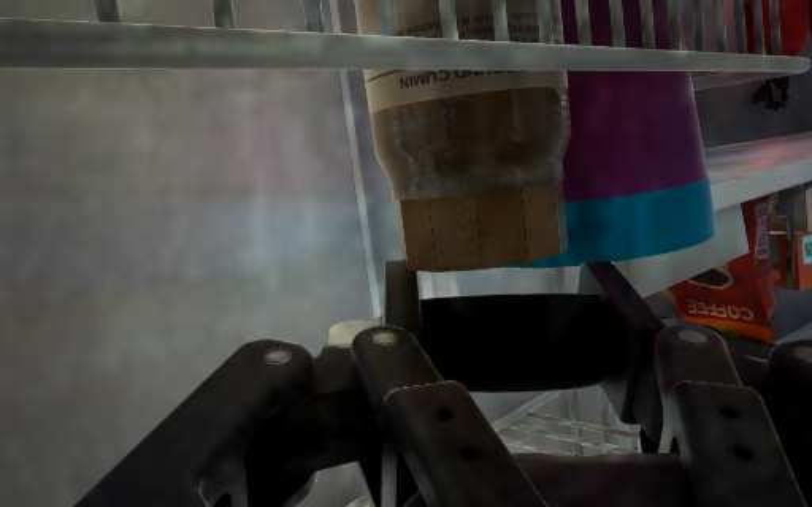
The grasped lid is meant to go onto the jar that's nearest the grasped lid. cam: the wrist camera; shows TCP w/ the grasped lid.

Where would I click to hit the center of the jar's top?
(485, 257)

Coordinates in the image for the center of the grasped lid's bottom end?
(503, 298)

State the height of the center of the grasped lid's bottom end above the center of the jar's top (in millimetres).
10.1 mm

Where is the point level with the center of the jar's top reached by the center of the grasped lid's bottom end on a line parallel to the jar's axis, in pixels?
(498, 256)

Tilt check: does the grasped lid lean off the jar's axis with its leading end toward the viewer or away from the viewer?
Away

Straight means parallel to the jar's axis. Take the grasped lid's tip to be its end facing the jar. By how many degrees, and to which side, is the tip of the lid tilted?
4° to the right

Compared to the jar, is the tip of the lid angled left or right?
Right.

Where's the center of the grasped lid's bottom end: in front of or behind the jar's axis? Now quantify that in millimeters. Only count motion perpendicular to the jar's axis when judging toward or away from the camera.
Hard to tell from this view: somewhere between 3.0 mm in front and 7.0 mm behind. A closer look or another angle would help.

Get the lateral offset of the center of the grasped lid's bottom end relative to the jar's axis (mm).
3.0 mm
